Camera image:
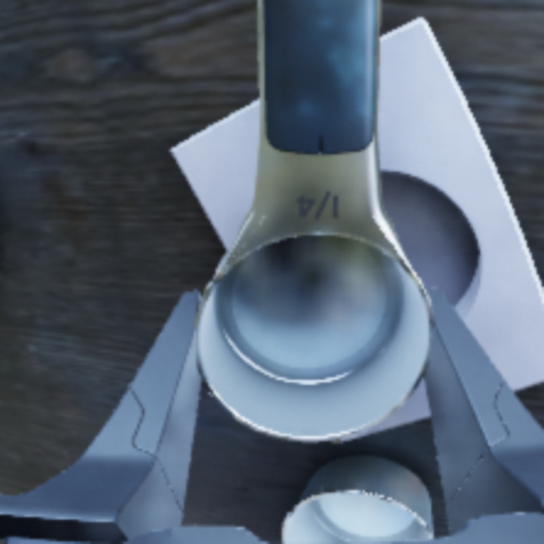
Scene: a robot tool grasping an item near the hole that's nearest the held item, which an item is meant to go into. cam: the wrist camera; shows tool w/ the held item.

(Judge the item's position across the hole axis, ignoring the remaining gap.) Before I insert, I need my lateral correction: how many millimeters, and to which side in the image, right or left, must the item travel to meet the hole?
16 mm, right
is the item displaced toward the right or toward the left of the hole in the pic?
toward the left
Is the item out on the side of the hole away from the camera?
Yes
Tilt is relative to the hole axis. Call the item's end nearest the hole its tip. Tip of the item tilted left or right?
Left
